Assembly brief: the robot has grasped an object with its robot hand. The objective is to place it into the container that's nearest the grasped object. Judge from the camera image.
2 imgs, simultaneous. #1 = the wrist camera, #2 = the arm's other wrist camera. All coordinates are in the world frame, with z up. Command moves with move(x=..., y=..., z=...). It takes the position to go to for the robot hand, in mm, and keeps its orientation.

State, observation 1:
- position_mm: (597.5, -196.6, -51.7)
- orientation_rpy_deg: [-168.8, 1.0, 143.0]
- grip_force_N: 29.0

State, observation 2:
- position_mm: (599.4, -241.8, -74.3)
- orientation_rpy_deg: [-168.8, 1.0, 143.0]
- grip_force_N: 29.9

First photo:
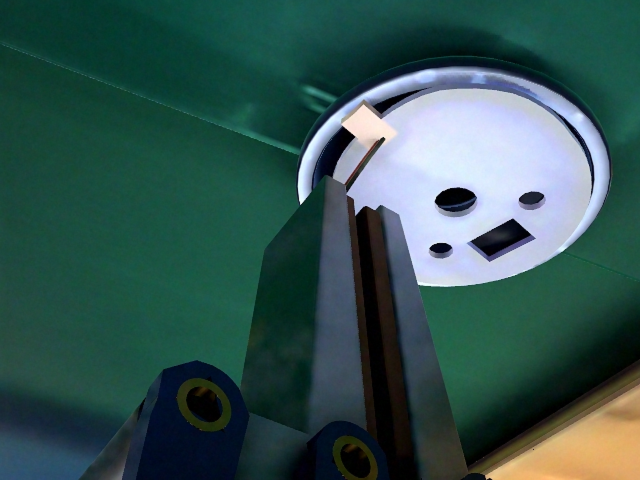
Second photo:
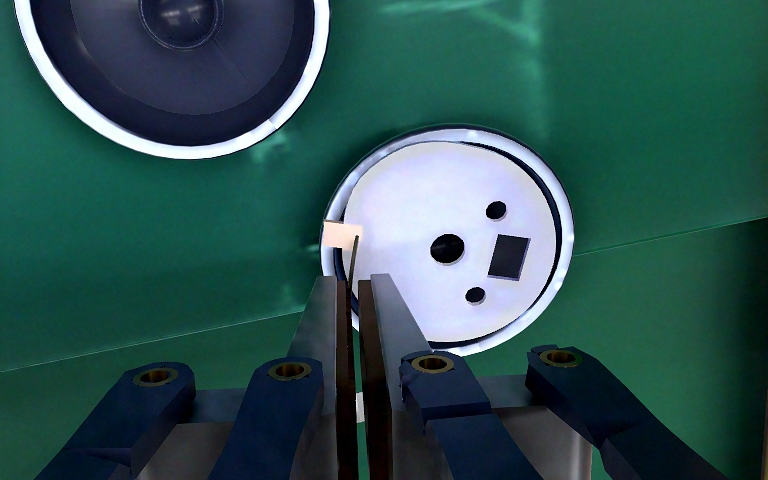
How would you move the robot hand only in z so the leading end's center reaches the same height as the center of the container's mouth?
move(x=599.4, y=-241.8, z=-77.9)
